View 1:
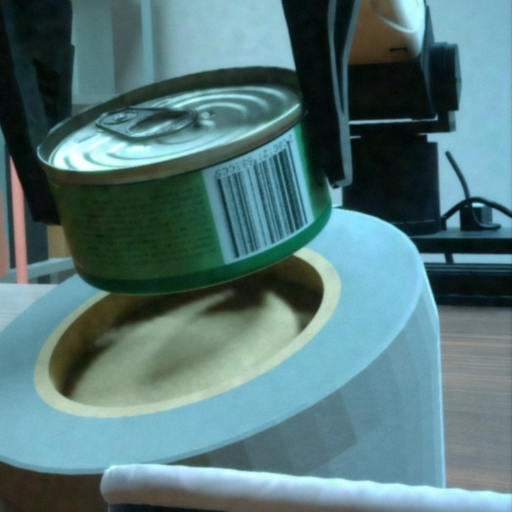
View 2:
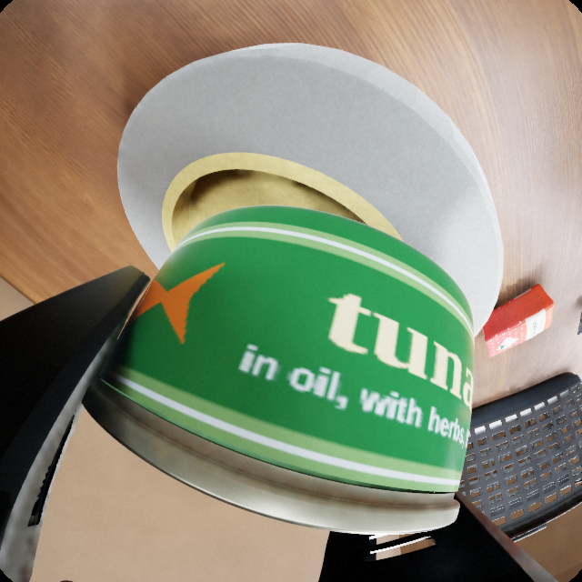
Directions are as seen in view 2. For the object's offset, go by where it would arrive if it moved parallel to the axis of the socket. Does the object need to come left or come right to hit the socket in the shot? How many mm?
Left, 14.7 mm

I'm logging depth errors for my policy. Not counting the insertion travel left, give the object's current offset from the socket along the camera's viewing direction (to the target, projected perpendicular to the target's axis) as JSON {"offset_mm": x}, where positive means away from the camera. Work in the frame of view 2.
{"offset_mm": -13.8}

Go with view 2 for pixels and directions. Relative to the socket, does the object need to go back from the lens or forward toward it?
Back from the lens, 13.8 mm.

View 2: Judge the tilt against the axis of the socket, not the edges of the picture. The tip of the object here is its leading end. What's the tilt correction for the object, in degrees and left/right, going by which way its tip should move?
5° right

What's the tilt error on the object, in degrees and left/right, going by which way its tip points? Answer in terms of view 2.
5° left

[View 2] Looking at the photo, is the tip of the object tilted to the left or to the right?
To the left.
